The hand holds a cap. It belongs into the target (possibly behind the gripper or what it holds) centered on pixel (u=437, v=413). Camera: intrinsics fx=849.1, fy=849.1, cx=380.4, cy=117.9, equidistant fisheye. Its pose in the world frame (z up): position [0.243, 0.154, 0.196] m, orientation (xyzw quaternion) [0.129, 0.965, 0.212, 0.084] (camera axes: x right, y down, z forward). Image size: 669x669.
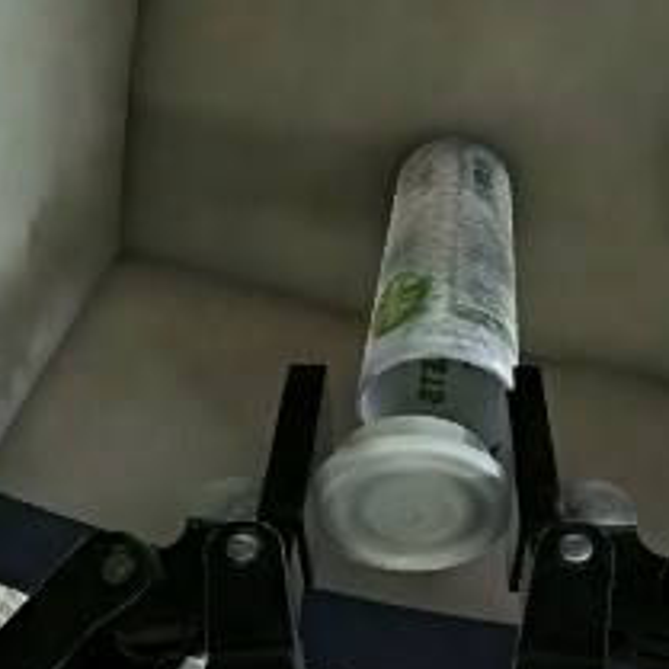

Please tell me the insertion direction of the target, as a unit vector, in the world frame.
[0.00, 0.00, -1.00]

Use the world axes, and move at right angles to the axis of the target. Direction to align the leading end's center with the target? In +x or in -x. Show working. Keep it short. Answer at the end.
Move right ≈ 3.5 mm, along [-0.95, 0.32, 0.00]
Move away from the camera ≈ -4.3 mm, along [0.32, 0.95, 0.00]
x: 3.5 × -0.95 + -4.3 × 0.32 = -4.7 mm
=> -x

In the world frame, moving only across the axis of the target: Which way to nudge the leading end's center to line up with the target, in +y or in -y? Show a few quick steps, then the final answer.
Move right ≈ 3.5 mm, along [-0.95, 0.32, 0.00]
Move away from the camera ≈ -4.3 mm, along [0.32, 0.95, 0.00]
y: 3.5 × 0.32 + -4.3 × 0.95 = -3.0 mm
=> -y

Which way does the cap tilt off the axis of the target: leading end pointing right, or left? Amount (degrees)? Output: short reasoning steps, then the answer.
Leading end at [412, 468]
10 mm back along its center line: [411, 512]
If it were straight, that would be at [407, 512]
The difference has a component of 3.8 px right
At about 6.0 px/mm, that's 3.8 / 6.0 = 0.6 mm
Its back end leans asin(0.6 / 10) = 3° that way, so its leading end points left
=> Left, 3 deg

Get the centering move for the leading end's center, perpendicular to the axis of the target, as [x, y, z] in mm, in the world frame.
[-4.6, -3.0, 0.0]

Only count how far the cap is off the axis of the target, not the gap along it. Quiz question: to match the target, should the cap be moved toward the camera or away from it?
Toward it

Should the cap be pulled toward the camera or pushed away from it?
pulled

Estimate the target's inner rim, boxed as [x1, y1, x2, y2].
[360, 356, 513, 462]

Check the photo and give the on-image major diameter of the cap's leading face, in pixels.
156 px

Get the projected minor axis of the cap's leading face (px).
99 px

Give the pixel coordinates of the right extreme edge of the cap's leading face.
[490, 470]

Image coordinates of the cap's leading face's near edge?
[416, 415]

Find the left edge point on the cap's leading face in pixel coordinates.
[334, 463]

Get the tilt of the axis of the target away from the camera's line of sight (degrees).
45 deg

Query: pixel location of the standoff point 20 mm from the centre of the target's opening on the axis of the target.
[429, 497]

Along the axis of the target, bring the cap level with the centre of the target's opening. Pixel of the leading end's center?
[416, 427]
